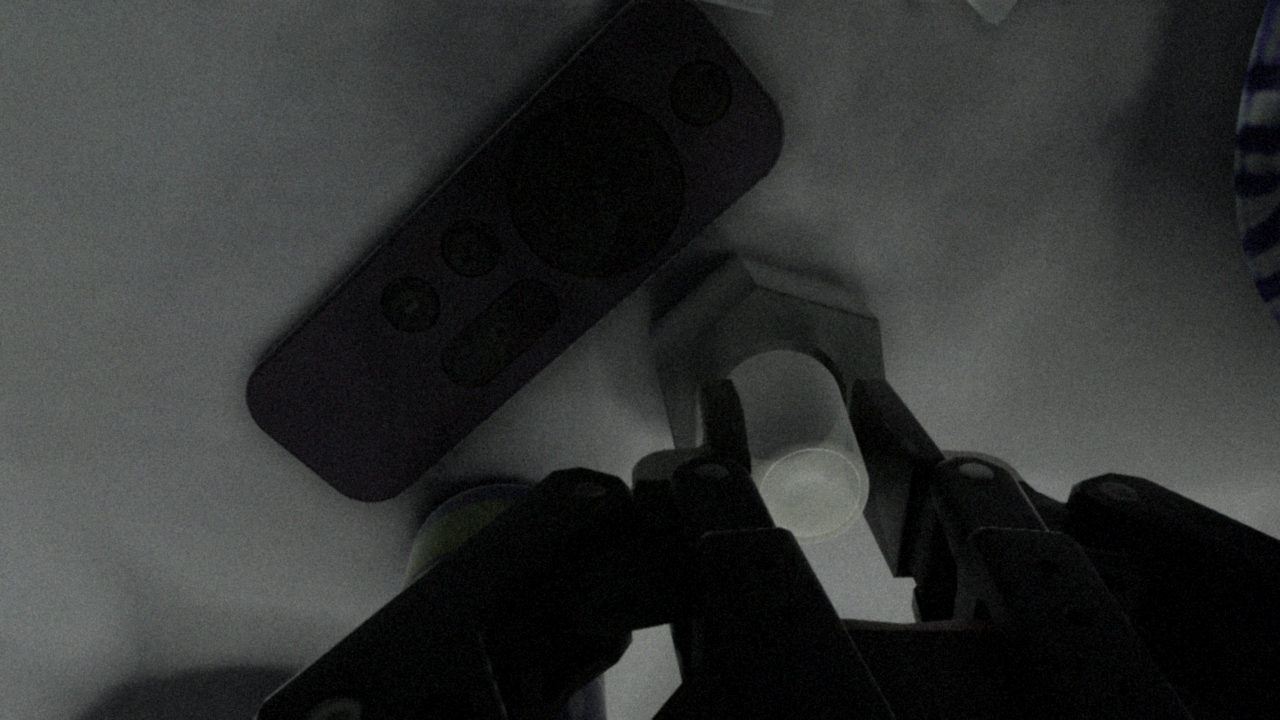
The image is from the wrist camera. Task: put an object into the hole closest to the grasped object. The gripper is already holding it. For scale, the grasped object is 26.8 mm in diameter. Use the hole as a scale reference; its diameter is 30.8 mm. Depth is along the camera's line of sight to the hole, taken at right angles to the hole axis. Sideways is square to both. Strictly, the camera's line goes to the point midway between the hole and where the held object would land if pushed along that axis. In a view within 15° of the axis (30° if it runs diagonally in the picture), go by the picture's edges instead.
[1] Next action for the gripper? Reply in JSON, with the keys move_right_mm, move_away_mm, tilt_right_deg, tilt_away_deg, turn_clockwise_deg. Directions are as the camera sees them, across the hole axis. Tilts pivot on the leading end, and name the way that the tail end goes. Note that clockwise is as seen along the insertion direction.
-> {"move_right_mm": 0.2, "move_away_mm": 2.1, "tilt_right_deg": 3, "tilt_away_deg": 1, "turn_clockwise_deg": 0}
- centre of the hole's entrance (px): (778, 404)
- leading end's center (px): (778, 406)
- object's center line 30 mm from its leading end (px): (803, 479)
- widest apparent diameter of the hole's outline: 139 px
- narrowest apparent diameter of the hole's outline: 121 px
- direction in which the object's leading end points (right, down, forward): [0.00, -0.39, 0.92]
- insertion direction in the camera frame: [-0.06, -0.39, 0.92]

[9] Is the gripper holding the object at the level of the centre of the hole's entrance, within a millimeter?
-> no
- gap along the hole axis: 4.7 mm
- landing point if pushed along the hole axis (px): (773, 397)
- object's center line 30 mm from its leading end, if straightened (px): (813, 478)
